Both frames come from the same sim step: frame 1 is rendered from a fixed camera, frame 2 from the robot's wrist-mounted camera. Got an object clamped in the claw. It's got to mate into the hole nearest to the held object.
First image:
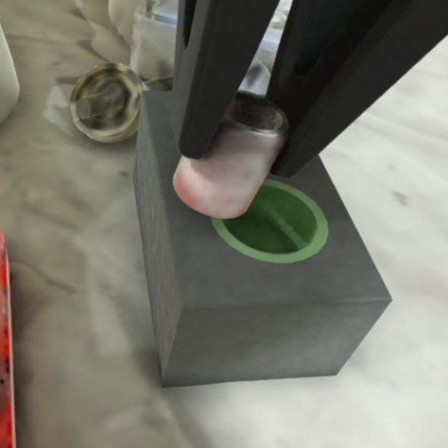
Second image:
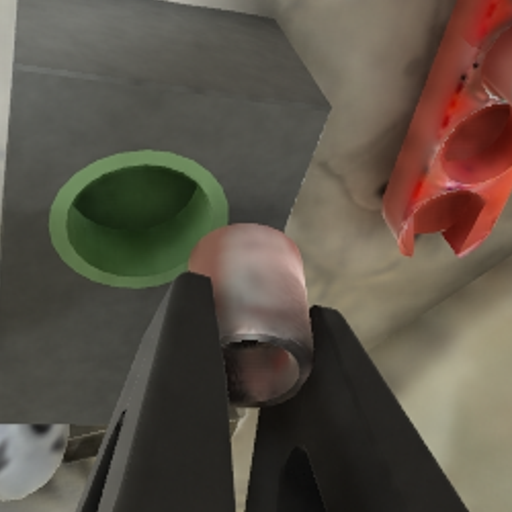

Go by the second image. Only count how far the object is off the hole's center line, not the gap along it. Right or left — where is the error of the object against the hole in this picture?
Right

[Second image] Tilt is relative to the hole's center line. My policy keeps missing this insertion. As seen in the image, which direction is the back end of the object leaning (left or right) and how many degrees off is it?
Left, 10 degrees

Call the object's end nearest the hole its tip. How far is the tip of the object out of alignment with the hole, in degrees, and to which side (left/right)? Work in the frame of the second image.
10 degrees, right

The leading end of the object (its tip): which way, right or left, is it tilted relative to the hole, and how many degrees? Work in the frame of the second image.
Right, 10°

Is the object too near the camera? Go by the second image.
No
